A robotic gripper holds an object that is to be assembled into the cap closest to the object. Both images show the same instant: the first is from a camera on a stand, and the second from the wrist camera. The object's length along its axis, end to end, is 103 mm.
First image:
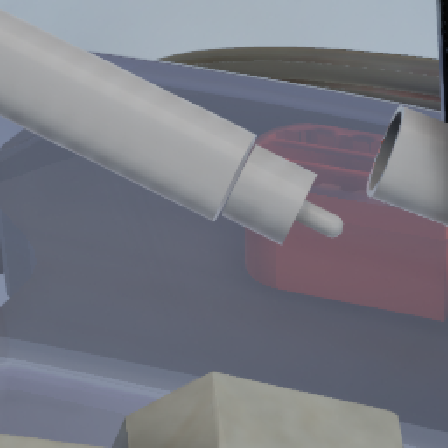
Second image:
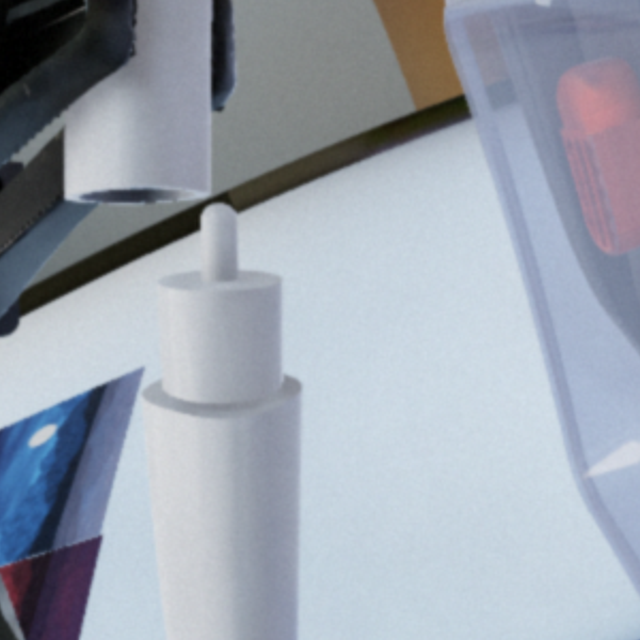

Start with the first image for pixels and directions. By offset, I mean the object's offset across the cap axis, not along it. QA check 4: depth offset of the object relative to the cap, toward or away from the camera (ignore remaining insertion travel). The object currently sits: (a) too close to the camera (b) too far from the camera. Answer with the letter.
a
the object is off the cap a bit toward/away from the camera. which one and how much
toward, 1 mm
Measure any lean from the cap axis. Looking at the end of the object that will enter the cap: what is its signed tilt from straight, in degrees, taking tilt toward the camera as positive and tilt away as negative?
7°
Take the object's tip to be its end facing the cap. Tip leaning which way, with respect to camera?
Toward the camera.
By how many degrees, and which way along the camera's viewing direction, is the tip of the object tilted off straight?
7° toward the camera
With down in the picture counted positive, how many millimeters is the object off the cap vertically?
12 mm
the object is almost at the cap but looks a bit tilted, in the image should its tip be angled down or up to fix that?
its tip should be angled up.
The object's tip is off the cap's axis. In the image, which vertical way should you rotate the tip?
Up
